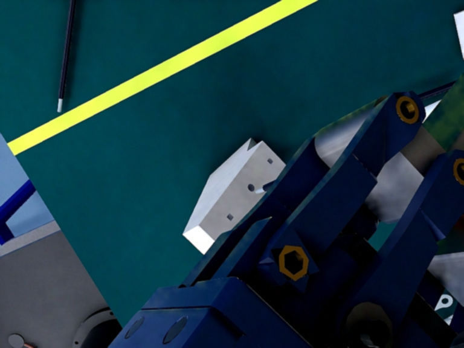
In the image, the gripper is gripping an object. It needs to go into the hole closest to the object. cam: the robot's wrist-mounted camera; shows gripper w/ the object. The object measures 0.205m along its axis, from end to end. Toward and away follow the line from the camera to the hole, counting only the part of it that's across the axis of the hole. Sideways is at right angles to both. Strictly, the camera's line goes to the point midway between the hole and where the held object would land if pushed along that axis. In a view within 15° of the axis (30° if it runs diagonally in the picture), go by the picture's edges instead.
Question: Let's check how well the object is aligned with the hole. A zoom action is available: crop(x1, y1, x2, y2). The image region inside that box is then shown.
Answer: crop(200, 140, 300, 240)
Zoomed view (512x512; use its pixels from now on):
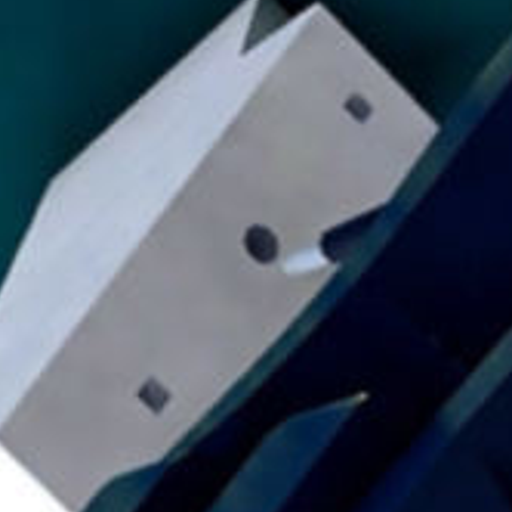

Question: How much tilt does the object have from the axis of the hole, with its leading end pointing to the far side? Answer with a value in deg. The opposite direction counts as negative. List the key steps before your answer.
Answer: Leading end at [292, 265]
10 mm back along its center line: [336, 246]
If it were straight, that would be at [345, 234]
The difference has a component of 12.4 px to the near side
At about 6.93 px/mm, that's 12.4 / 6.93 = 1.8 mm
Its rear end leans asin(1.8 / 10) = 10° that way, so its leading end points to the far side
=> 10

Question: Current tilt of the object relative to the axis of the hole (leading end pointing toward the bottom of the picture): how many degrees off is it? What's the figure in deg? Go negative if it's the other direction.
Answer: -3

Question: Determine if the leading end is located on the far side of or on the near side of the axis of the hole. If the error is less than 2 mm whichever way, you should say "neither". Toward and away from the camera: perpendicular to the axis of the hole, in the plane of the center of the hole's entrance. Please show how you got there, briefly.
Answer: Leading end at [292, 265], hole at [261, 244]
Gap along the axis ≈ 9.4 mm
Pushed straight in, it lands at [244, 293]
Its miss has a component of 39.6 px to the near side
Scale that way ≈ 6.73 px/mm
Offset = 39.6 / 6.73 = 5.9 mm
=> Near side

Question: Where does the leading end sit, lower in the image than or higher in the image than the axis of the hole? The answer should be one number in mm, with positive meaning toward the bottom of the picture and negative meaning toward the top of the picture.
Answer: 3.8

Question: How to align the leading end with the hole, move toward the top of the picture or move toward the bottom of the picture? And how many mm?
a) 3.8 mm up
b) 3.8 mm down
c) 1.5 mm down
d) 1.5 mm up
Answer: a
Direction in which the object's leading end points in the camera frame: [-0.43, 0.23, 0.87]
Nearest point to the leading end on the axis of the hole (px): [309, 215]
